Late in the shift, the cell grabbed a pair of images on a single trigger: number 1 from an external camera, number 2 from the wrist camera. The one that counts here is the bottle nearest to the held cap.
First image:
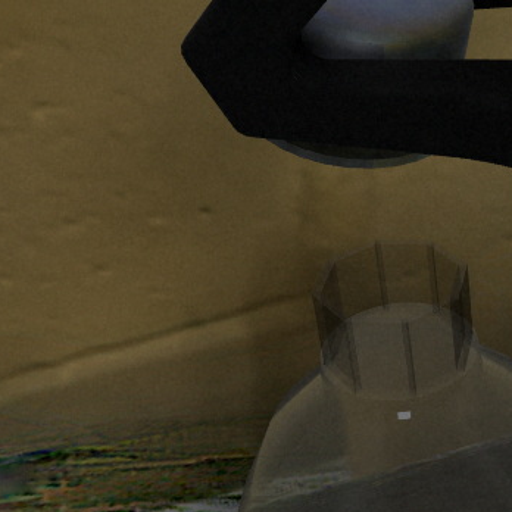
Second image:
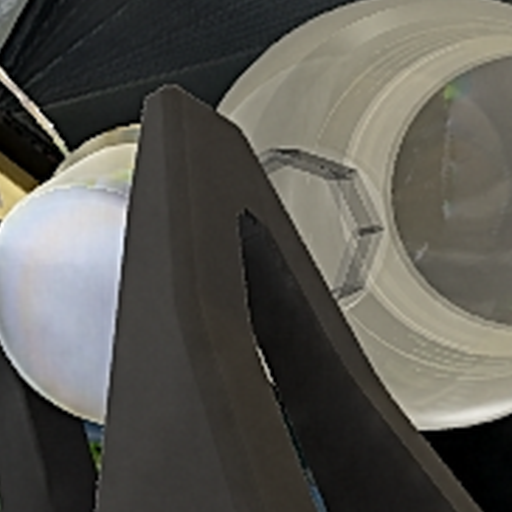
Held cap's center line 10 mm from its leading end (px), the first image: [358, 35]
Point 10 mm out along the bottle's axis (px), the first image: [383, 226]
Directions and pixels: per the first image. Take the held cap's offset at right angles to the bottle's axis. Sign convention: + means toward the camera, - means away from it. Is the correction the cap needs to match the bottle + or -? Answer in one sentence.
The correction is -.
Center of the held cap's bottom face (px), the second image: [160, 254]
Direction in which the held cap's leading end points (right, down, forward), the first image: [-0.13, 0.70, 0.70]
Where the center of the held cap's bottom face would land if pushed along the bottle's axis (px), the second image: [251, 238]
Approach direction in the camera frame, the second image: [0.41, -0.07, 0.91]
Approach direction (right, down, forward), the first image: [0.10, 0.82, 0.57]
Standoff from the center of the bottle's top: 33.6 mm
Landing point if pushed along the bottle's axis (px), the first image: [378, 290]
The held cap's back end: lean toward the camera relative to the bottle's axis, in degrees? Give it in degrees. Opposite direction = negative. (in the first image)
+11.4
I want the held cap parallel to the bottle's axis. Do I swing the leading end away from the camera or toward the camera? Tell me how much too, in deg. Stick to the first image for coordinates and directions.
Toward, 11.4°
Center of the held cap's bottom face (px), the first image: [351, 96]
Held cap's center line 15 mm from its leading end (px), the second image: [108, 300]
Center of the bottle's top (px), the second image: [273, 237]
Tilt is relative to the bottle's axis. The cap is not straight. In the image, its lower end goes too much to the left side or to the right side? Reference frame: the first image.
left
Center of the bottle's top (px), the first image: [390, 279]
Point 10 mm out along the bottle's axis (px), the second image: [251, 241]
